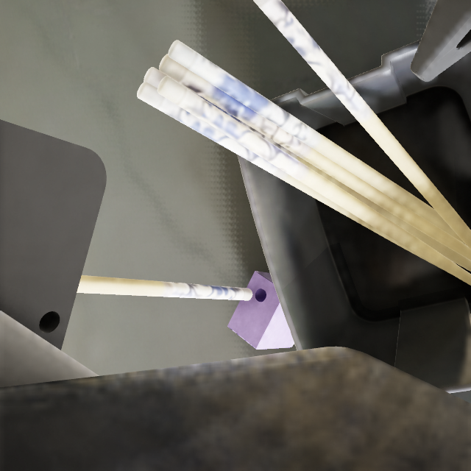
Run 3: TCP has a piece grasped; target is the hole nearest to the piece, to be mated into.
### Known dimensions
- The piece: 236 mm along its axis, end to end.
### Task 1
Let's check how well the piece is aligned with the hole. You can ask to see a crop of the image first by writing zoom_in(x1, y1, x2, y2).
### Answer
zoom_in(210, 240, 310, 340)
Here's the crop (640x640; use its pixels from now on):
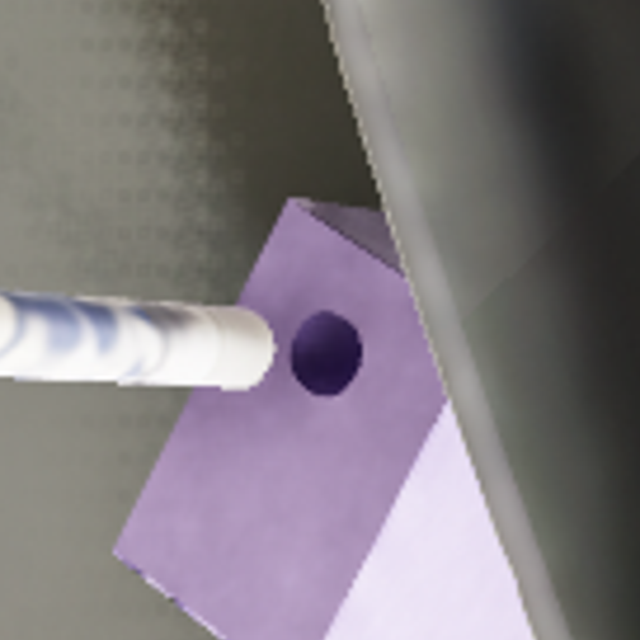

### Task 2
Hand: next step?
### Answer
Shift the piece 7.4 mm towards the camera. Then slide it straight in.

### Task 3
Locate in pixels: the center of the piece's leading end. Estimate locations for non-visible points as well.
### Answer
(247, 348)

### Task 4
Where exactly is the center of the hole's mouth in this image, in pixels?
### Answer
(325, 354)

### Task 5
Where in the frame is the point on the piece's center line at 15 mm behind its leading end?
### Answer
(153, 342)

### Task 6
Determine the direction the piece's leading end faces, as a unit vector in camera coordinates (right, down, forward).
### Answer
[0.59, 0.13, 0.80]

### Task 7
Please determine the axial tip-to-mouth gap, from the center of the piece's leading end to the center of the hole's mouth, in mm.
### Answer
2.4

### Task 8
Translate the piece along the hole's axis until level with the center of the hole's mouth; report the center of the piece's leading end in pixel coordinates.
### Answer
(261, 349)

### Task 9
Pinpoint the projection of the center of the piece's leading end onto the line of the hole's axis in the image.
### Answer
(311, 352)

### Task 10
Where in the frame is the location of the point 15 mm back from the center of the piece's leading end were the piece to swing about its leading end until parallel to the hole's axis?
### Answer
(155, 339)

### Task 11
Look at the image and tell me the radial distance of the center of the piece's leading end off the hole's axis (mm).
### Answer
7.4
